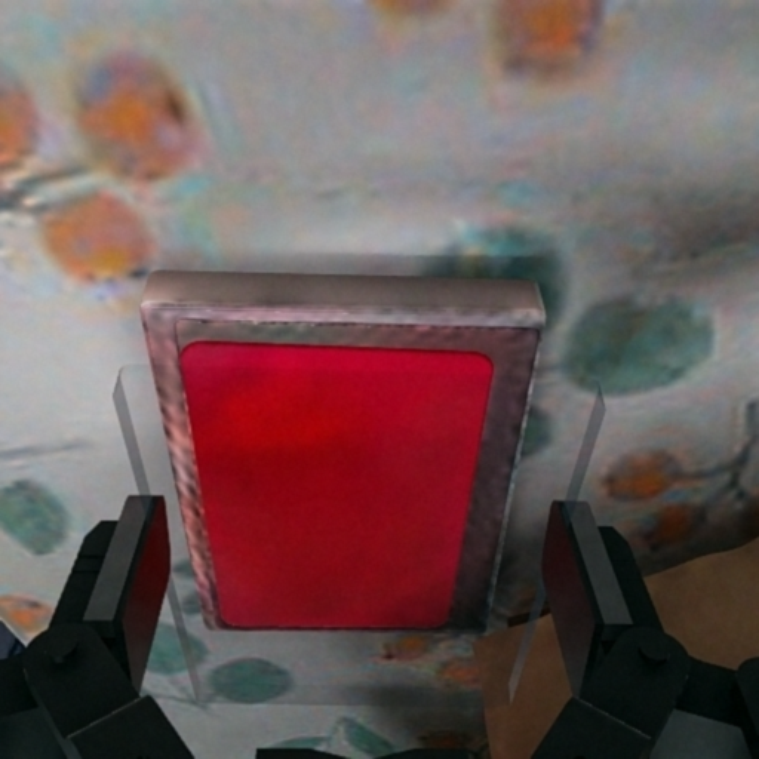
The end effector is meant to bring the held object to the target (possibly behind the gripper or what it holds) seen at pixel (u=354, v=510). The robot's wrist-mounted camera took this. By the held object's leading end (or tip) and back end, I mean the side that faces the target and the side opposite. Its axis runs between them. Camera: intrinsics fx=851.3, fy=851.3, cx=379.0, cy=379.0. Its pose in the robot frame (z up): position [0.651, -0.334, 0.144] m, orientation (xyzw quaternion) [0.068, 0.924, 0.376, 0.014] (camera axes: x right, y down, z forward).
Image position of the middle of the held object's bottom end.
[361, 567]
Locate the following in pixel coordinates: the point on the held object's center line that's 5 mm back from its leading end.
[361, 588]
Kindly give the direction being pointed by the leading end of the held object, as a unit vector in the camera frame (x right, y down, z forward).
[-0.01, -0.73, 0.68]
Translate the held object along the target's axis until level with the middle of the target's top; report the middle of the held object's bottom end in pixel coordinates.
[361, 488]
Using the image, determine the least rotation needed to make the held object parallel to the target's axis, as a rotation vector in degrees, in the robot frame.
[3, -1, 0]
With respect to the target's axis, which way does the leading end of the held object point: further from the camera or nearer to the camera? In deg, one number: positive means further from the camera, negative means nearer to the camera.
-3
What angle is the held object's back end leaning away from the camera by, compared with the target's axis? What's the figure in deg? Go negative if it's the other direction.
3
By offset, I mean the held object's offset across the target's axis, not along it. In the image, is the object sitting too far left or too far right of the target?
Right
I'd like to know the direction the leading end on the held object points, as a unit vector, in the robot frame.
[-0.02, -0.05, -1.00]
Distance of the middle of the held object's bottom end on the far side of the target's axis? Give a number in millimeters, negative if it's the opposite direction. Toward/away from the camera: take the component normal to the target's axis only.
-8.8
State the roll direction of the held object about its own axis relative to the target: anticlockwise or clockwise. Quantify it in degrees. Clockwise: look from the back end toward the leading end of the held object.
0 degrees
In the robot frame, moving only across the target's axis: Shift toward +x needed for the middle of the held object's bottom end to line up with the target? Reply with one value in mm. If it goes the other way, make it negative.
3.0
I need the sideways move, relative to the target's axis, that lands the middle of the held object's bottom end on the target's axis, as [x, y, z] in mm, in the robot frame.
[3.0, 8.5, 0.0]
